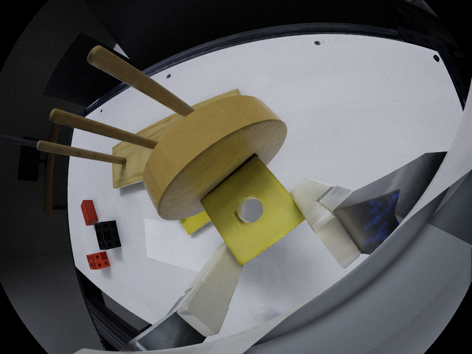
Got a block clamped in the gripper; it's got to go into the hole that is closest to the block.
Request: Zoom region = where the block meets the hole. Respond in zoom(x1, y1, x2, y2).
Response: zoom(150, 100, 320, 270)
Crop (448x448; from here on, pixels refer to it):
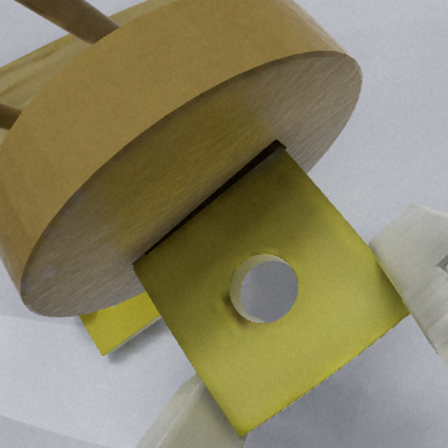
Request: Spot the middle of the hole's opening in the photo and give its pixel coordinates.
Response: x=208, y=206
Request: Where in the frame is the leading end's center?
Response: x=211, y=213
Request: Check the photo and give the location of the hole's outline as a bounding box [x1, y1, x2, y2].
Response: [130, 138, 287, 265]
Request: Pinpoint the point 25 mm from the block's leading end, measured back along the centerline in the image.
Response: x=266, y=289
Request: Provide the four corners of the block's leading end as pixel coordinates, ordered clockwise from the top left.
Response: x=130, y=267, x=281, y=145, x=289, y=160, x=148, y=273
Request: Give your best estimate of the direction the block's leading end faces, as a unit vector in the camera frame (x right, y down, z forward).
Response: [-0.55, -0.72, 0.42]
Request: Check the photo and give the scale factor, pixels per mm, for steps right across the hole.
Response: 3.7
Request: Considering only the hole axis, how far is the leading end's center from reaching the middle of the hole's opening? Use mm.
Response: 2.8 mm
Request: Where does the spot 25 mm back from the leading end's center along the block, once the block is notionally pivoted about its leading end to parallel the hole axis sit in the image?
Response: x=268, y=290
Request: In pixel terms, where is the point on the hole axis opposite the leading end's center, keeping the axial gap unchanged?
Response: x=213, y=214
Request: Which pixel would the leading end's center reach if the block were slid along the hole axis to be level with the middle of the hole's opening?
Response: x=205, y=205
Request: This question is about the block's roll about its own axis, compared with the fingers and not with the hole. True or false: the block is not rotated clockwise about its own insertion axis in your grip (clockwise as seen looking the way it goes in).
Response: False
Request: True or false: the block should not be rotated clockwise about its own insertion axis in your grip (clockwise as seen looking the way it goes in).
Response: True
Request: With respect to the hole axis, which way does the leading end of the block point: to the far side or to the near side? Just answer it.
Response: far side
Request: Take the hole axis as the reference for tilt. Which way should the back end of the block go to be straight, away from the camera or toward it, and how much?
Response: Away from the camera, 10 degrees.
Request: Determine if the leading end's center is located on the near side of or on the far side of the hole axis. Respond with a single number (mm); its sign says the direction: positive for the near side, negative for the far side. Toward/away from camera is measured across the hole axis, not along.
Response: 2.9
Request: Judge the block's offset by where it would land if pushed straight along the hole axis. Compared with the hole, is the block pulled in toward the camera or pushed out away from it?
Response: Pulled in
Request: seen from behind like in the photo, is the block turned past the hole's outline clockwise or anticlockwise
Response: clockwise
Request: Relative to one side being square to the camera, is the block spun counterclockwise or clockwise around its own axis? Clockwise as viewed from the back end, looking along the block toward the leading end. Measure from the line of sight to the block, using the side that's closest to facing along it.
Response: counterclockwise
